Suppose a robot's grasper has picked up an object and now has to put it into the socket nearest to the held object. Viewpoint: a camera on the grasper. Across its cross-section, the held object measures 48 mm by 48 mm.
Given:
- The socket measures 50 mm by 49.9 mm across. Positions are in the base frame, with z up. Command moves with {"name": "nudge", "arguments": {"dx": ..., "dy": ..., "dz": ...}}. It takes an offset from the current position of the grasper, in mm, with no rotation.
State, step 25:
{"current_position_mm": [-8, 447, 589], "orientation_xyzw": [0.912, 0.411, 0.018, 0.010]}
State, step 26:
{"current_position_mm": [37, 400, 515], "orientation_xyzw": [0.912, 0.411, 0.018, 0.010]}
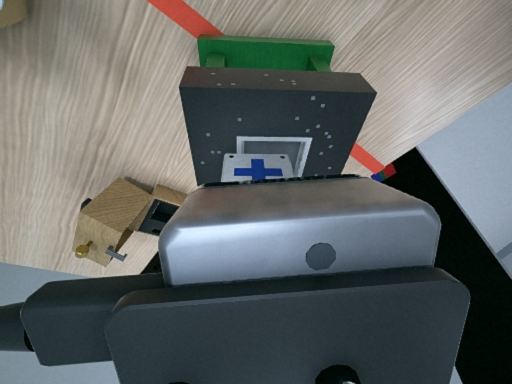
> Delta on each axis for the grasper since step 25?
[45, -47, -74]
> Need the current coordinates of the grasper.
[37, 400, 515]
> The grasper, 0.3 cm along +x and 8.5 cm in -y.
{"name": "nudge", "arguments": {"dx": 3, "dy": -85, "dz": 0}}
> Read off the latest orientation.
[0.912, 0.411, 0.018, 0.010]
